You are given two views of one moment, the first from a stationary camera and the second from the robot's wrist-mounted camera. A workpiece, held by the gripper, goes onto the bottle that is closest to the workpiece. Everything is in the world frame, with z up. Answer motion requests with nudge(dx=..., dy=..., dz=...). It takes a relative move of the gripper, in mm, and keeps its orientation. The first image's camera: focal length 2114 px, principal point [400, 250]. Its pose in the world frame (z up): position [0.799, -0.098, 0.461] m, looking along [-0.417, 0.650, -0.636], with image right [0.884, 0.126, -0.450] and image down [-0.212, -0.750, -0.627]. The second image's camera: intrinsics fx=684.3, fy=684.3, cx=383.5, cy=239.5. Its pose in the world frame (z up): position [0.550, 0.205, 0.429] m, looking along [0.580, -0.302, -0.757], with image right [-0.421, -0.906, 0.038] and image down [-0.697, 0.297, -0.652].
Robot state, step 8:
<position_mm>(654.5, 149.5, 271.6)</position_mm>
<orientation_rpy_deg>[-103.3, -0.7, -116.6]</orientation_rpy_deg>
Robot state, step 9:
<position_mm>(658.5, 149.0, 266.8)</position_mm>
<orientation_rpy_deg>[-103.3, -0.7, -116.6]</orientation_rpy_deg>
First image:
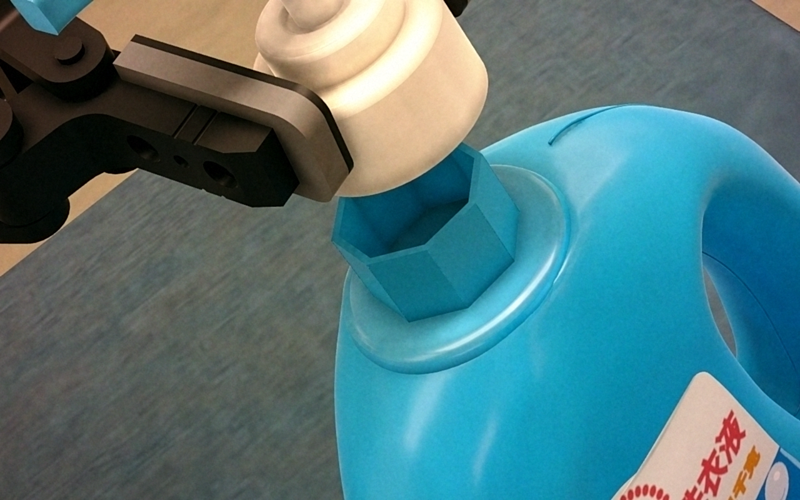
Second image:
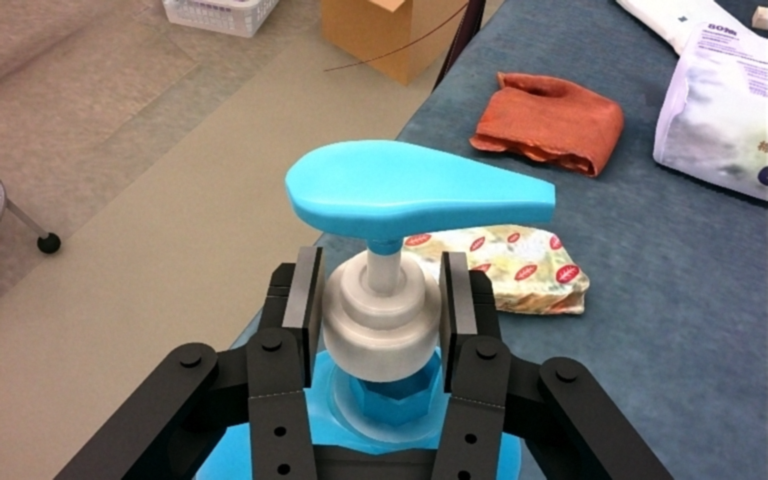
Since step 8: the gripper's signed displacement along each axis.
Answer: (4.0, -0.5, -4.8)

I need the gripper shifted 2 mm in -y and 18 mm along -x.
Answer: nudge(dx=-18.0, dy=-2.0, dz=0.0)
